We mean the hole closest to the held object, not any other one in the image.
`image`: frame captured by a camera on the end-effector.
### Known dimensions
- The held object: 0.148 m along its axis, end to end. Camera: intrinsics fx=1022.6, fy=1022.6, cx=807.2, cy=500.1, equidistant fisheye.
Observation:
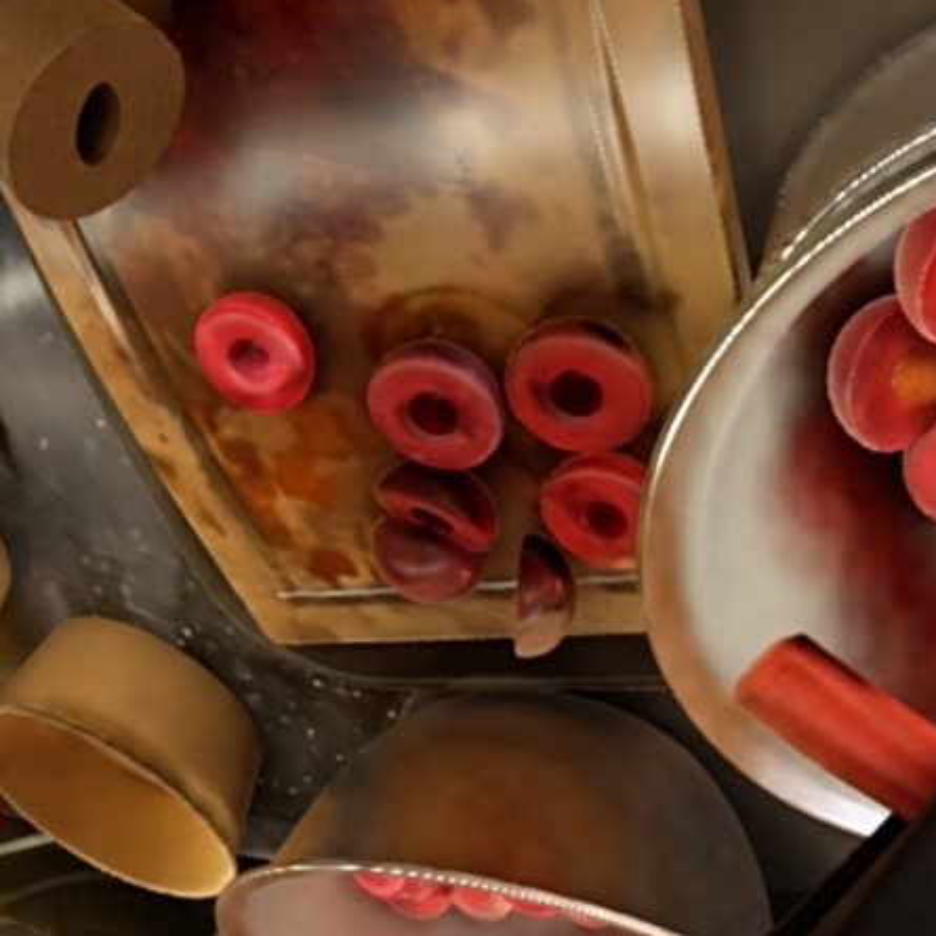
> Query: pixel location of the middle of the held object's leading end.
(754, 663)
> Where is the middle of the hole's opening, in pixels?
(98, 125)
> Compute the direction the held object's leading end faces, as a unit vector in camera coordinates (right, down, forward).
[-0.81, -0.58, -0.11]
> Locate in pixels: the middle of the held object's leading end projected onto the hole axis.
(756, 661)
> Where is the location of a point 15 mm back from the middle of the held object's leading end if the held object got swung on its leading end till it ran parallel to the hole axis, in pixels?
(850, 734)
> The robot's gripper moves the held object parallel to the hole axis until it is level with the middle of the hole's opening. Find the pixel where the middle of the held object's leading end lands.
(77, 110)
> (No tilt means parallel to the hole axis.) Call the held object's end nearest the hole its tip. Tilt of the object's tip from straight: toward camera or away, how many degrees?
Toward, 10°
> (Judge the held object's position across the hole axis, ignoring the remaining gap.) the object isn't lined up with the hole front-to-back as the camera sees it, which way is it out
forward, toward the camera
